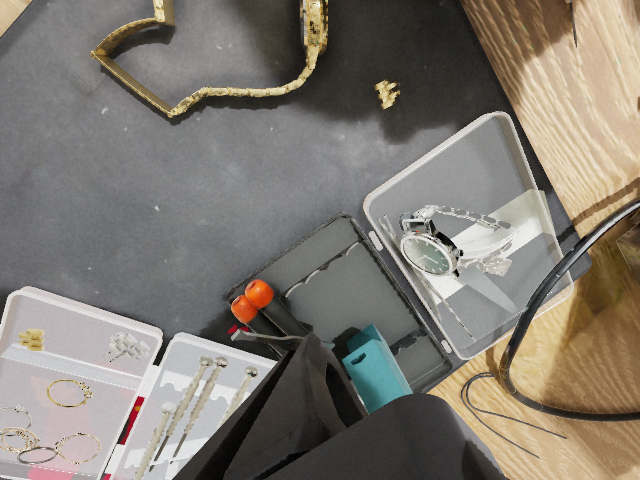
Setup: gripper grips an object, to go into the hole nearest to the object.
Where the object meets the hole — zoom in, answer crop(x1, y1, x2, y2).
crop(290, 310, 390, 410)
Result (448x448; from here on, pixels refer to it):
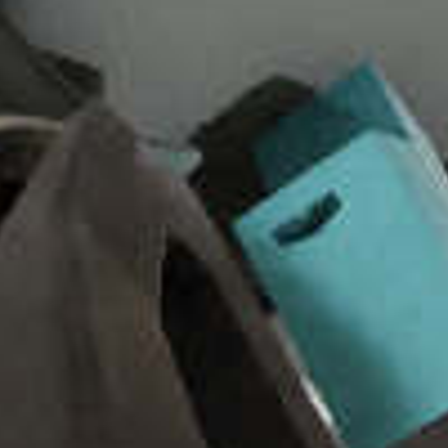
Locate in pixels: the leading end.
(179, 176)
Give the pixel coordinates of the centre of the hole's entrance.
(308, 222)
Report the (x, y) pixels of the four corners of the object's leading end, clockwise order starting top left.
(199, 147), (206, 156), (160, 205), (153, 195)
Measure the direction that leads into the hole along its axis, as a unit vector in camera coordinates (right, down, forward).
[0.46, 0.35, 0.82]
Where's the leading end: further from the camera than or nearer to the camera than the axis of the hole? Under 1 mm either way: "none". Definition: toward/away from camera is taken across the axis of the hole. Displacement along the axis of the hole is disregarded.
Further
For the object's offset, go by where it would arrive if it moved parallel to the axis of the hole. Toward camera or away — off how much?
8 mm away from the camera.
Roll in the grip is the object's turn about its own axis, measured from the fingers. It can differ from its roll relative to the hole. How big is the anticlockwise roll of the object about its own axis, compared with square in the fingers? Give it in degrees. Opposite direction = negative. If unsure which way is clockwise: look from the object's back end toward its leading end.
12
